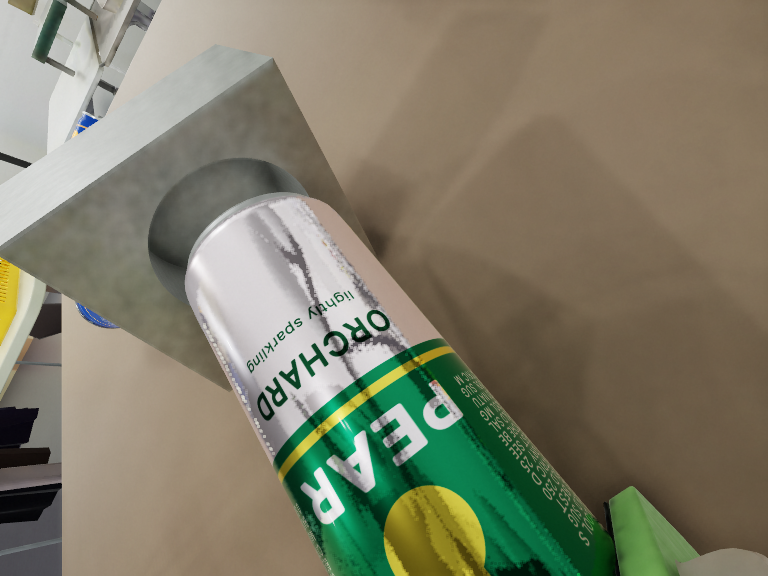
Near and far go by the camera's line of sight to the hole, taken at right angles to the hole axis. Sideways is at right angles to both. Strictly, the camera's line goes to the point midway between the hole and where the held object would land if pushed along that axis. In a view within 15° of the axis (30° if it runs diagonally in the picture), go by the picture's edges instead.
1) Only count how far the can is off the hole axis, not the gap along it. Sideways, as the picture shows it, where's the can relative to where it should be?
Too far right

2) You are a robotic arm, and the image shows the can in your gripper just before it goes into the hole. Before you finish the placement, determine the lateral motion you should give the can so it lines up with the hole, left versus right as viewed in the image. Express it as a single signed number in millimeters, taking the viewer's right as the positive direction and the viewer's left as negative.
-3 mm

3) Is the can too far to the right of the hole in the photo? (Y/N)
Y

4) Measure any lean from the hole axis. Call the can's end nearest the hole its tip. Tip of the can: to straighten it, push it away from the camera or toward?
Away
